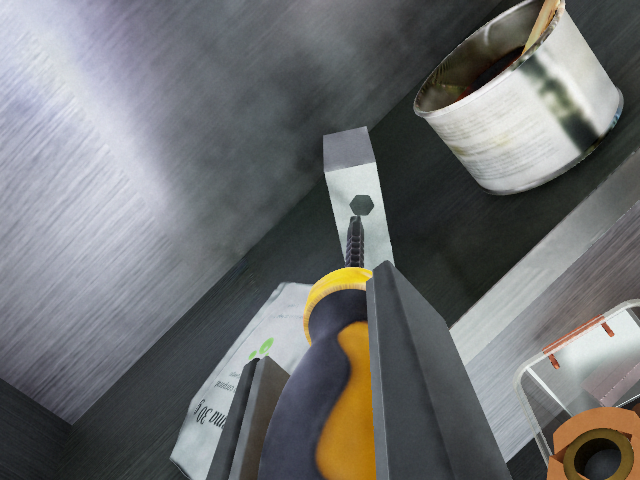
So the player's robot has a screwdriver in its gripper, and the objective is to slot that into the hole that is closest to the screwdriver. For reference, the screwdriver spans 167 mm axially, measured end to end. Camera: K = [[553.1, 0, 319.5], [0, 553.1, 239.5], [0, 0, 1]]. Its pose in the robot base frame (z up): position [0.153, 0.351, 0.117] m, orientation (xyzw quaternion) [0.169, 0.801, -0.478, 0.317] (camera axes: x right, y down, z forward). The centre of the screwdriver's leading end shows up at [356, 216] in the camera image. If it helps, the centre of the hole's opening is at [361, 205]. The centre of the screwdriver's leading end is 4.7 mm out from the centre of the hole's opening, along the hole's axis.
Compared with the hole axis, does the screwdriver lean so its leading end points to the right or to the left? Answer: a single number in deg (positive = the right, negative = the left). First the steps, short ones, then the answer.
Leading end at [356, 216]
50 mm back along its center line: [354, 274]
If it were straight, that would be at [365, 285]
The difference has a component of 9.5 px to the left
At about 3.26 px/mm, that's 9.5 / 3.26 = 2.9 mm
Its tail end leans asin(2.9 / 50) = 3° that way, so its leading end points to the right
Answer: 3

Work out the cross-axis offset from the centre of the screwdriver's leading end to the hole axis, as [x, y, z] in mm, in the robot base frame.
[-3.6, -0.2, 0.5]

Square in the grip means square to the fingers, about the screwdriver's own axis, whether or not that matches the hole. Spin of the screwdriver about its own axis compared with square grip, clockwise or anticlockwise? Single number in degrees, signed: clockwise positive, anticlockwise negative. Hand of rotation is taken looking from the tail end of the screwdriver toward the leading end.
29

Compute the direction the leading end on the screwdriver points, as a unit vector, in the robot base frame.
[0.04, -0.99, -0.10]

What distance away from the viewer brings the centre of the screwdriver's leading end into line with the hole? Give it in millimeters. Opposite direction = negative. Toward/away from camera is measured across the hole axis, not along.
-2.3

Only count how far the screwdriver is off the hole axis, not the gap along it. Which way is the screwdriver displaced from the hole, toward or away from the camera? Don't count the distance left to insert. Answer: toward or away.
away

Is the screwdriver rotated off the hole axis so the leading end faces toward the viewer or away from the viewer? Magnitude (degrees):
5 deg away

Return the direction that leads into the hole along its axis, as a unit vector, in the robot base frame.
[0.04, -1.00, 0.00]

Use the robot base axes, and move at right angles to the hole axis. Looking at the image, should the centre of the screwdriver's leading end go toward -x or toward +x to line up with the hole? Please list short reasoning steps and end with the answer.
Move to the right ≈ 2.8 mm, along [-0.84, -0.04, -0.53]
Move away from the viewer ≈ -2.3 mm, along [0.53, 0.02, -0.85]
x: 2.8 × -0.84 + -2.3 × 0.53 = -3.6 mm
Answer: -x

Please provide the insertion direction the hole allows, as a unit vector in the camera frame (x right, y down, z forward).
[0.00, -0.46, 0.89]

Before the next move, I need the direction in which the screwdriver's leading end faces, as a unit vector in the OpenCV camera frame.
[0.07, -0.39, 0.92]

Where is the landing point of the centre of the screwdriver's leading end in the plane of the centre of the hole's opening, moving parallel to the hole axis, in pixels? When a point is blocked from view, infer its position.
[355, 211]
